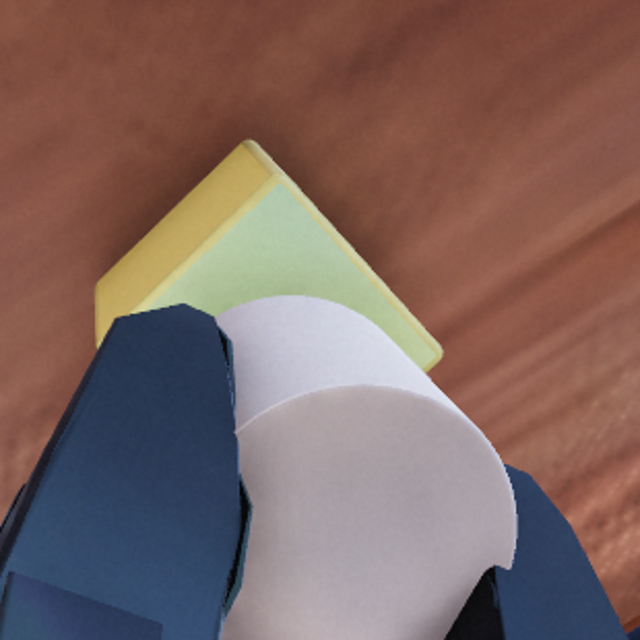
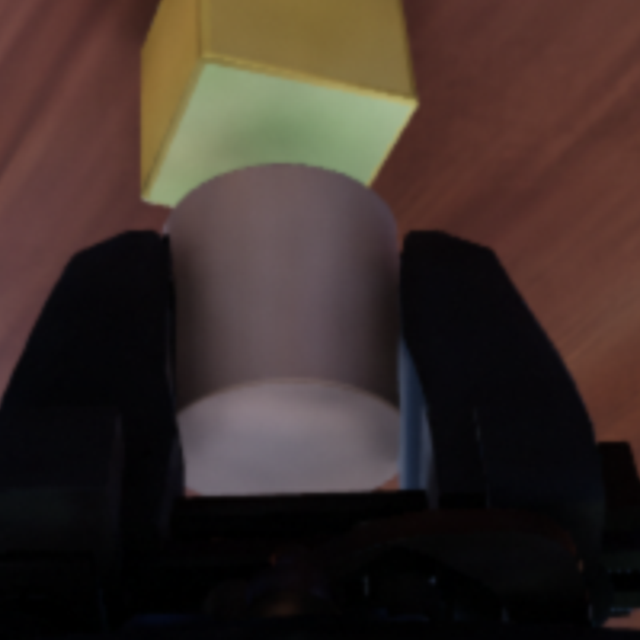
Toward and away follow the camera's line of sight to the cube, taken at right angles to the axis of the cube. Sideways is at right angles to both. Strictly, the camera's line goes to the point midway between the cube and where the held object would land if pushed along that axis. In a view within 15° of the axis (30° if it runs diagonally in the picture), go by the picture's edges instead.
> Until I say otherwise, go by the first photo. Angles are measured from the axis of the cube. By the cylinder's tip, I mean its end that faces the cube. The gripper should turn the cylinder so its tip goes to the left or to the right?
So the tip goes to the right.

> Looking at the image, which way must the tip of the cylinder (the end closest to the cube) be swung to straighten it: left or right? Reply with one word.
right

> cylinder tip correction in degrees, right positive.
2

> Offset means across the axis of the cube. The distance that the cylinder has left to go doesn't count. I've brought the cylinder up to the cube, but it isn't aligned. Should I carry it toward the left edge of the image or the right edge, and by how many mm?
The right edge, 2.6 mm

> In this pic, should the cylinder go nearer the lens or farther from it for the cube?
Nearer

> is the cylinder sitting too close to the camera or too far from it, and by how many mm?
too far from the camera, 2.6 mm

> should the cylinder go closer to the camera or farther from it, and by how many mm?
closer to the camera, 2.6 mm
